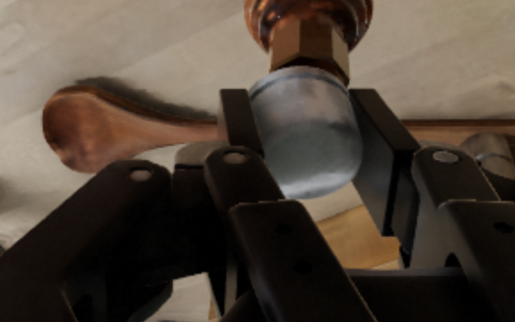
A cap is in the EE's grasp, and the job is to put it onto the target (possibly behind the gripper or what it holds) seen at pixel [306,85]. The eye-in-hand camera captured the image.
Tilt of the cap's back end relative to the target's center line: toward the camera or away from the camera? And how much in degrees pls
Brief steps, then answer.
Leading end at x=294, y=111
20 mm back along its center line: x=307, y=162
If it were straight, that would be at x=292, y=165
The difference has a component of 2.3 px toward the camera
At about 2.89 px/mm, that's 2.3 / 2.89 = 0.8 mm
Its back end leans asin(0.8 / 20) = 2° that way, so its leading end points away from the camera
So: Toward, 2°
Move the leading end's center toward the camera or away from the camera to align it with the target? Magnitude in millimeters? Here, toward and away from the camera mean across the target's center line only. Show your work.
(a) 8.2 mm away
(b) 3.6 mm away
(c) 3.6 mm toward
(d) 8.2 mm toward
Leading end at x=294, y=111, target at x=306, y=85
Gap along the axis ≈ 15.4 mm
Pushed straight on, it lands at x=295, y=75
Its miss has a component of 9.8 px toward the camera
Scale that way ≈ 2.73 px/mm
Offset = 9.8 / 2.73 = 3.6 mm
So: b
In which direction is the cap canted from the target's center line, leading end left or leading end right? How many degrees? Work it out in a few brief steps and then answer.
Leading end at x=294, y=111
20 mm back along its center line: x=307, y=162
If it were straight, that would be at x=292, y=165
The difference has a component of 14.6 px right
At about 4.21 px/mm, that's 14.6 / 4.21 = 3.5 mm
Its back end leans asin(3.5 / 20) = 10° that way, so its leading end points left
So: Left, 10°
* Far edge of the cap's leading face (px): x=294, y=152
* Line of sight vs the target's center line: 39°
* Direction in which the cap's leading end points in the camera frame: [-0.01, -0.59, 0.81]
